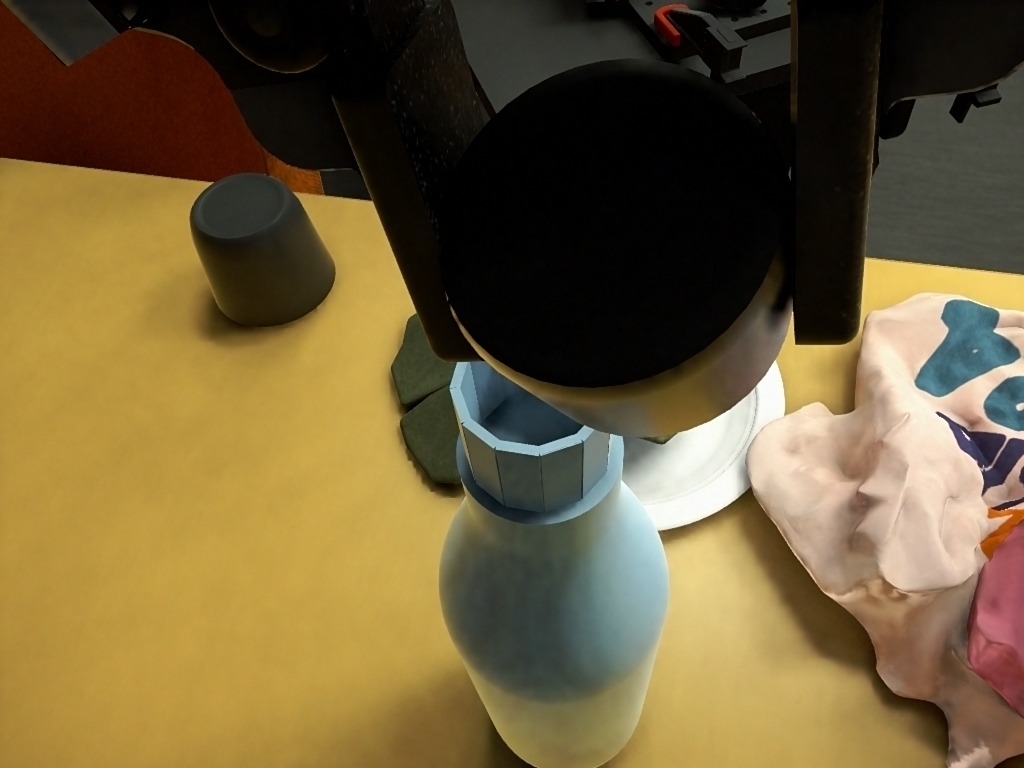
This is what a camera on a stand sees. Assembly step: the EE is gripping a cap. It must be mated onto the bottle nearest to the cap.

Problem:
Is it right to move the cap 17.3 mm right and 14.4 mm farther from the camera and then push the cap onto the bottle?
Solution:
Not yet. That move goes the wrong way. Tilt the cap's back end 14° right and 22° farther from the camera, pivoting on its leading end. Move the cap 17.3 mm left and 14.4 mm farther from the camera. Then slide it straight on.
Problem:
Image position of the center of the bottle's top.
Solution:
(533, 381)
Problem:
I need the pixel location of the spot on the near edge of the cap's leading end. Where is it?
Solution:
(659, 438)
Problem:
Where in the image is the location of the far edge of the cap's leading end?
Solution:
(630, 170)
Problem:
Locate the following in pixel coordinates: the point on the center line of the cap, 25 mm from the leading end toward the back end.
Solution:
(605, 228)
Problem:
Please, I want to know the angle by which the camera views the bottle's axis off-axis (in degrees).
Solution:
33°
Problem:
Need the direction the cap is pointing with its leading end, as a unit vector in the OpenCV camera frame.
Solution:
[0.32, 0.19, 0.93]
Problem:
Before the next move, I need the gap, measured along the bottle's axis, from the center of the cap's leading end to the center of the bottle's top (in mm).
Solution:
42.2 mm
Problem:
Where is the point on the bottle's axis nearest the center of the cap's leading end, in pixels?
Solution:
(520, 222)
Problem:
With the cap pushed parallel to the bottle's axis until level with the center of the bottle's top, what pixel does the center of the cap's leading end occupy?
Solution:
(626, 449)
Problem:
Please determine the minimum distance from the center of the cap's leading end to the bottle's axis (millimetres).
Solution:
22.5 mm
